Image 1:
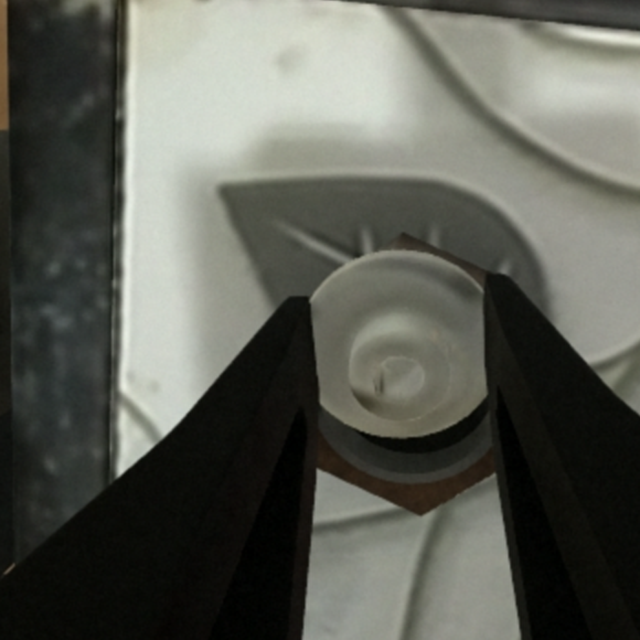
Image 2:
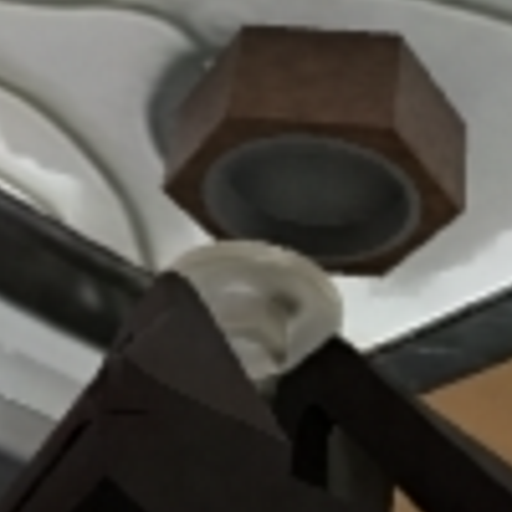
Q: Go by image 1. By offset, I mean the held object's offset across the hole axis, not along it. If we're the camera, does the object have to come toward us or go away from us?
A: away from us
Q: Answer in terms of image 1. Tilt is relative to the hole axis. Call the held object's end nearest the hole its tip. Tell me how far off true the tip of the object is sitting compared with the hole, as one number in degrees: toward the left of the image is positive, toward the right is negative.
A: 7°
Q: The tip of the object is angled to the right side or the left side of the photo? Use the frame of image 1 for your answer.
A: It is angled to the left side.
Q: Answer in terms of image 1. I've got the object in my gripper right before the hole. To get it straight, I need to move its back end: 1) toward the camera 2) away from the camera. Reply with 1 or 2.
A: 1
